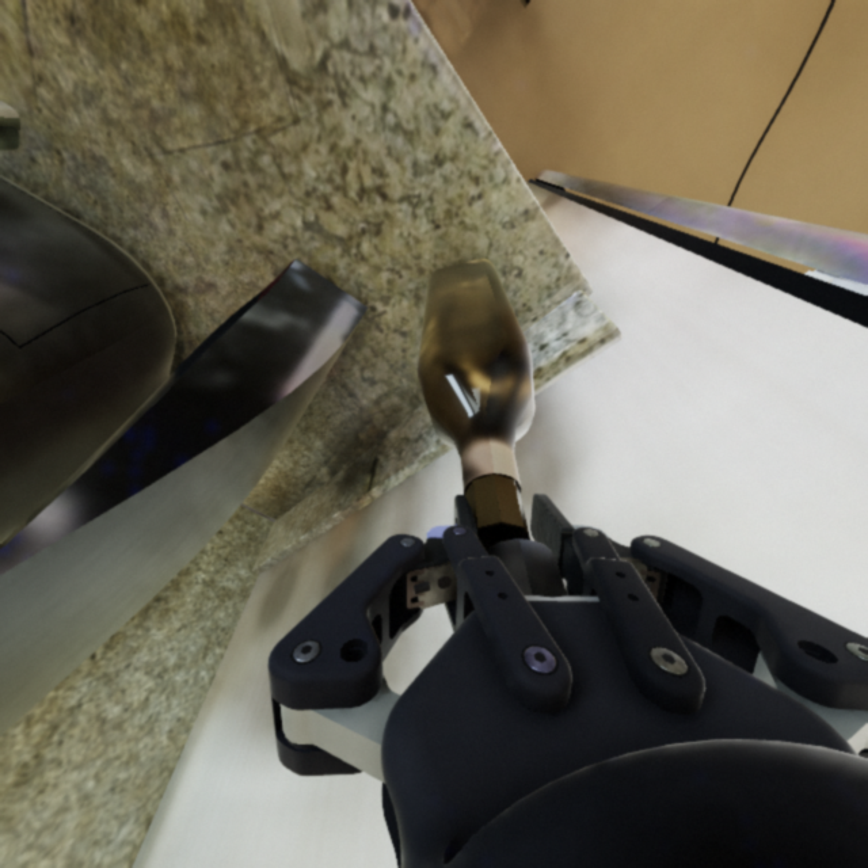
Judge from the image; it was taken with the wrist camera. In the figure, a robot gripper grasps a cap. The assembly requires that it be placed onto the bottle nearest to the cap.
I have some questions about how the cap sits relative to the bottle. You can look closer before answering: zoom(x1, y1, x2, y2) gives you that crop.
zoom(440, 490, 590, 640)
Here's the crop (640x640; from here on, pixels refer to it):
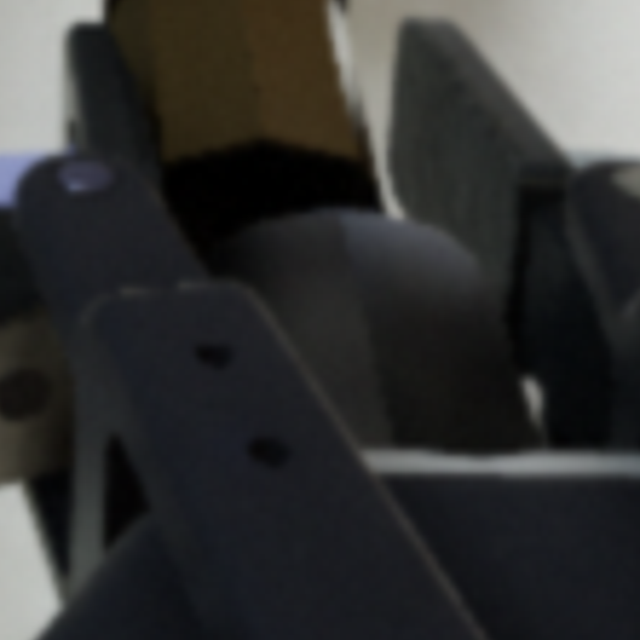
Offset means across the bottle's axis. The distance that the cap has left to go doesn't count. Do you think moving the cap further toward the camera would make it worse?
No
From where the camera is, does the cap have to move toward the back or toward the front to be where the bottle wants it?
front
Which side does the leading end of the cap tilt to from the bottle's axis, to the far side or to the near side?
Far side
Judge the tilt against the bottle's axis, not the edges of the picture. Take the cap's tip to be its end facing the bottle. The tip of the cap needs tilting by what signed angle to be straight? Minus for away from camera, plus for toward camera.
+5°
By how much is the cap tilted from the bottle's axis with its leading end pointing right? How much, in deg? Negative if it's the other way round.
-2
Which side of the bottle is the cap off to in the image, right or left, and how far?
Right, 5.1 mm
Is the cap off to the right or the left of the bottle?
It's off to the right.
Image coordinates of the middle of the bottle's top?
(253, 216)
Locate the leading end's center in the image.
(322, 306)
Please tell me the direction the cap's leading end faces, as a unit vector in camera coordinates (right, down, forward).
[0.01, -0.57, 0.82]
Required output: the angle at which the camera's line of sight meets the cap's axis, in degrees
56°
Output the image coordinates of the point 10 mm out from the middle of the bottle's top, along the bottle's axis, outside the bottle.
(267, 311)
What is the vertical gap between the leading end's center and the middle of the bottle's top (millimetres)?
8.1 mm
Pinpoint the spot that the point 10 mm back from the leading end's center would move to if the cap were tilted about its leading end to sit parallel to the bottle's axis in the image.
(340, 410)
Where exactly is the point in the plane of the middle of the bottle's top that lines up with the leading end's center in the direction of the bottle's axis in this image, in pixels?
(308, 229)
